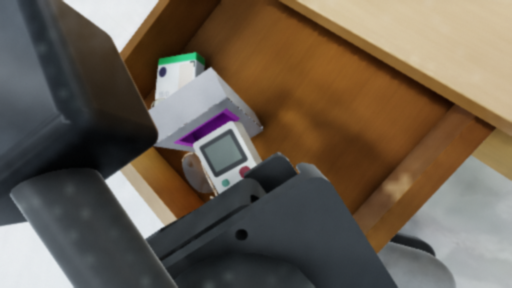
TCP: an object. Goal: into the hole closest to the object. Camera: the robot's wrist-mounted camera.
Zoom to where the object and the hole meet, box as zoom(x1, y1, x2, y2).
zoom(150, 60, 290, 200)
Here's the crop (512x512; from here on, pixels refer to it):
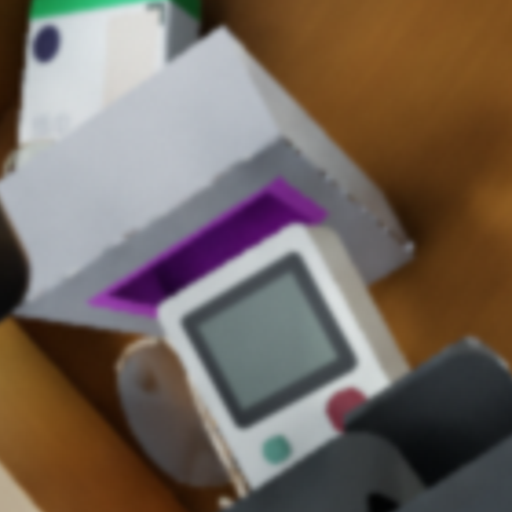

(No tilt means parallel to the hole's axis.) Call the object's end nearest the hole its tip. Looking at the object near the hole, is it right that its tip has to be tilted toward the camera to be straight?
No

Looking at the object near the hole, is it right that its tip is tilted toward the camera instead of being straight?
Yes

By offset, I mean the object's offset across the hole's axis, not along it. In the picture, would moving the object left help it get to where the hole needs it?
Yes

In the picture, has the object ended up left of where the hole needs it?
No

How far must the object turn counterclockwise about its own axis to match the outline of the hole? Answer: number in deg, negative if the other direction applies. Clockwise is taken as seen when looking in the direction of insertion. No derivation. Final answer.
-3

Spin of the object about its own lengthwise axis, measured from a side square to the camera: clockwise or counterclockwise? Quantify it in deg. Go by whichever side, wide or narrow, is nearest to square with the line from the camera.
counterclockwise, 20°

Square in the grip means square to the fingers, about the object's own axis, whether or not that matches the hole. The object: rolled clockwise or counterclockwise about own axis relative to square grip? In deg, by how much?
counterclockwise, 6°
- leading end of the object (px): [245, 263]
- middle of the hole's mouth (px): [215, 256]
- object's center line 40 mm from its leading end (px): [327, 414]
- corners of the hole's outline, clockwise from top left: [105, 295], [268, 191], [313, 221], [171, 310]
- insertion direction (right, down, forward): [-0.47, -0.85, 0.23]
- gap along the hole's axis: 6 mm
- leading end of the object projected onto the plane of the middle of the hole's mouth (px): [235, 242]
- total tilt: 12°
